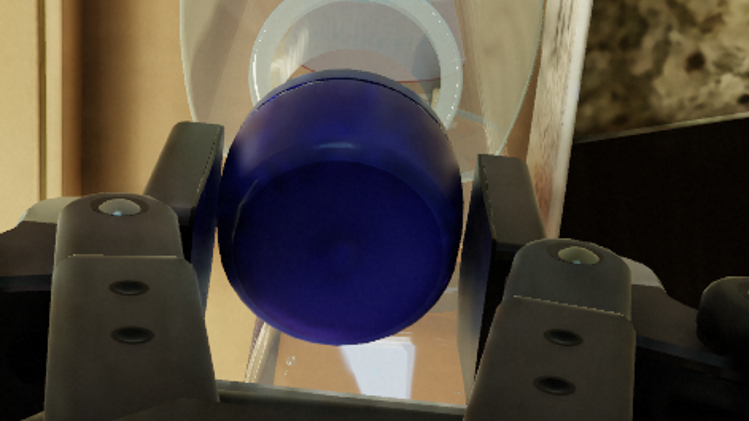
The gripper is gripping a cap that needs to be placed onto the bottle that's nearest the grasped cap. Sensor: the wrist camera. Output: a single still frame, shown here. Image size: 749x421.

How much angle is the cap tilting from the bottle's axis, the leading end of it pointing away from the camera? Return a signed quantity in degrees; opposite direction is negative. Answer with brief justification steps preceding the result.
If it were straight, the cap would be seen about 24° from end-on
It's seen about 28° from end-on
Its rear end leans 28 - 24 = 4° farther from the camera, so its leading end points closer to the camera
Answer: -4

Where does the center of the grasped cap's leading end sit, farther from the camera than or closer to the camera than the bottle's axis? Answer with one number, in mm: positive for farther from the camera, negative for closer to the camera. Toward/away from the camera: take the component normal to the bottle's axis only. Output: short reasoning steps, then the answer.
Leading end at (343, 168), bottle at (352, 124)
Gap along the axis ≈ 14.6 mm
Pushed straight on, it lands at (346, 127)
Its miss has a component of 3.6 px farther from the camera
Scale that way ≈ 6.46 px/mm
Offset = 3.6 / 6.46 = 0.6 mm
Answer: 0.6

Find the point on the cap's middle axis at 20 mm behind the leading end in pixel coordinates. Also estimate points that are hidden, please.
(338, 244)

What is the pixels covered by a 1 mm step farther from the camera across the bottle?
6.5

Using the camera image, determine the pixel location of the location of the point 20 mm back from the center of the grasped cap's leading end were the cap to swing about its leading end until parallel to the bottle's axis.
(337, 234)
